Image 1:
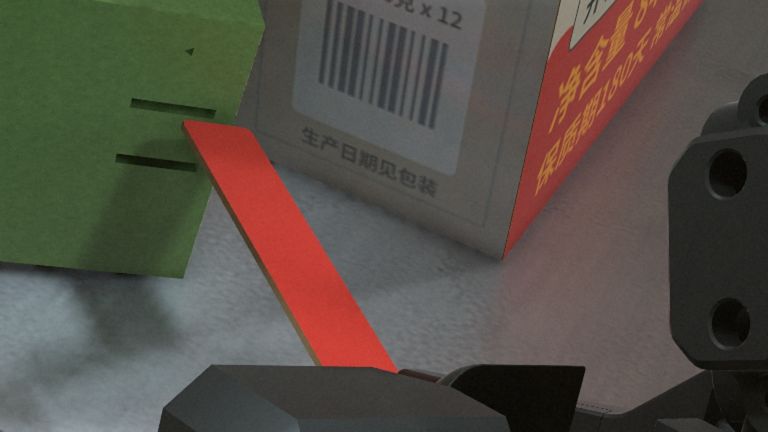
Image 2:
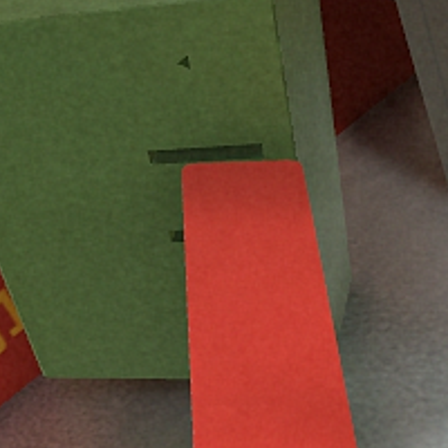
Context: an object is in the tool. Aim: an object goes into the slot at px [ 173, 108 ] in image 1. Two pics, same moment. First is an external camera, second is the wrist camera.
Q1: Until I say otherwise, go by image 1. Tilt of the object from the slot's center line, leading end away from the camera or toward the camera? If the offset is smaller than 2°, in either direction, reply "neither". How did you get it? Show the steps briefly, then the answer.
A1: Leading end at [214, 126]
50 mm back along its center line: [304, 278]
If it were straight, that would be at [247, 272]
The difference has a component of 24.1 px away from the camera
At about 3.53 px/mm, that's 24.1 / 3.53 = 6.8 mm
Its rear end leans asin(6.8 / 50) = 8° that way, so its leading end points toward the camera
Final answer: toward
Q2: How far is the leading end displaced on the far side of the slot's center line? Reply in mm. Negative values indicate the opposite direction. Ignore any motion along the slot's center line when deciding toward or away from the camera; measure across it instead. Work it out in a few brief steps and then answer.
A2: Image 1: leading end at [214, 126], slot at [173, 108]
Image 2: leading end at [241, 166], slot at [205, 154]
Let g be the gap along the axis, d the offset away from image 1's camera, and s the offset to the right in image 1
s ≈ 8.4 mm
In image 1 it looks 5.6 mm out along the axis: 0.59 g + 0.8 d - 0.02 s = 5.6
In image 2 it looks 6.0 mm across the axis (right is positive): 0.82 d + 0.57 s = 6.0
Solving: g = 7.8 mm, d = 1.5 mm
Final answer: 1.5
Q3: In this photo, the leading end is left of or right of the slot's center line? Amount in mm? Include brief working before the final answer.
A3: Leading end at [214, 126], slot at [173, 108]
Gap along the axis ≈ 7.7 mm
Pushed straight in, it lands at [209, 106]
Its miss has a component of 36.3 px right
Scale that way ≈ 4.35 px/mm
Offset = 36.3 / 4.35 = 8.3 mm
Final answer: right, 8.3 mm
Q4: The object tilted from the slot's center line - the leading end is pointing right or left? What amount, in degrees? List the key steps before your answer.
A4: Leading end at [214, 126]
50 mm back along its center line: [304, 278]
If it were straight, that would be at [247, 272]
The difference has a component of 55.3 px right
At about 4.86 px/mm, that's 55.3 / 4.86 = 11.4 mm
Its rear end leans asin(11.4 / 50) = 13° that way, so its leading end points left
Final answer: left, 13°
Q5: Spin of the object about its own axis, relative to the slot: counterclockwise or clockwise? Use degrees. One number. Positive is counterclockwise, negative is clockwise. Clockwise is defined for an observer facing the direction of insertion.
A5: -11
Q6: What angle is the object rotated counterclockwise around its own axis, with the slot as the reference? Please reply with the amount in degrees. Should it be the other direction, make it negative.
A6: -11
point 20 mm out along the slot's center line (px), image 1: [183, 161]
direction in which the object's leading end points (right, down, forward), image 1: [-0.44, -0.67, 0.60]
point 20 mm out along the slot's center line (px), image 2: [175, 224]
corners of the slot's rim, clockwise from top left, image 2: [147, 150], [261, 143], [264, 157], [150, 164]
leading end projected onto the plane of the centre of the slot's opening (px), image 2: [250, 140]
